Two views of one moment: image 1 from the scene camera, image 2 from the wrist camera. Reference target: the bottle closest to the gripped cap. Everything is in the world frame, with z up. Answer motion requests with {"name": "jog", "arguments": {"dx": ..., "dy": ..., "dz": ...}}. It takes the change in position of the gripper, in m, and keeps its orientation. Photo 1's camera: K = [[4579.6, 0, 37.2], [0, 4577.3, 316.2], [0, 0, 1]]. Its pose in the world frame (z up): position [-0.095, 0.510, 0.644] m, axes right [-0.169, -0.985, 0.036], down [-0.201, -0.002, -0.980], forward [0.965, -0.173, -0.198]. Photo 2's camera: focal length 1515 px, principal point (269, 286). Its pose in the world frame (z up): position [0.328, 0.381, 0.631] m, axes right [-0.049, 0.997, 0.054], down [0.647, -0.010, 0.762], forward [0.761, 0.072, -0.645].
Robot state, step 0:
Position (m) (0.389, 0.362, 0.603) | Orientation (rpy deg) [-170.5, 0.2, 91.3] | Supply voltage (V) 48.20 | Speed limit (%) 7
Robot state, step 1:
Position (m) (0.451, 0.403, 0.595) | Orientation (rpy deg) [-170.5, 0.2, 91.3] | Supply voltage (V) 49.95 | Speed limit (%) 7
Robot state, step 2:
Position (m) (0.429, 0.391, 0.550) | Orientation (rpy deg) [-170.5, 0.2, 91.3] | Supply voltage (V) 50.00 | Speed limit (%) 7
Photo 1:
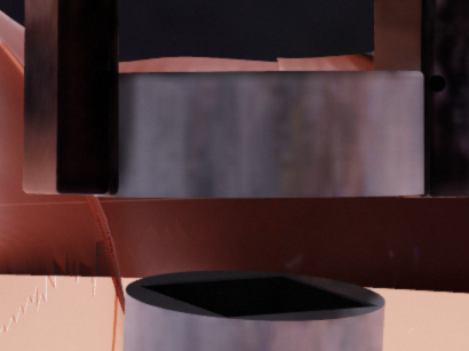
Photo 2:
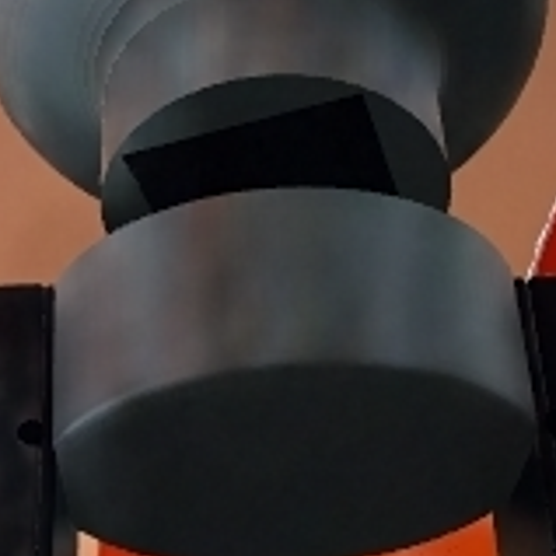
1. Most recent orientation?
[-170.5, 0.2, 91.3]
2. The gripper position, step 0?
(0.389, 0.362, 0.603)
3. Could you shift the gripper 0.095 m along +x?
{"name": "jog", "arguments": {"dx": 0.095, "dy": 0.000, "dz": 0.000}}
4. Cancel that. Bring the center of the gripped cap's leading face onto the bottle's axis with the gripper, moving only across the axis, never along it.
{"name": "jog", "arguments": {"dx": -0.002, "dy": 0.000, "dz": 0.000}}
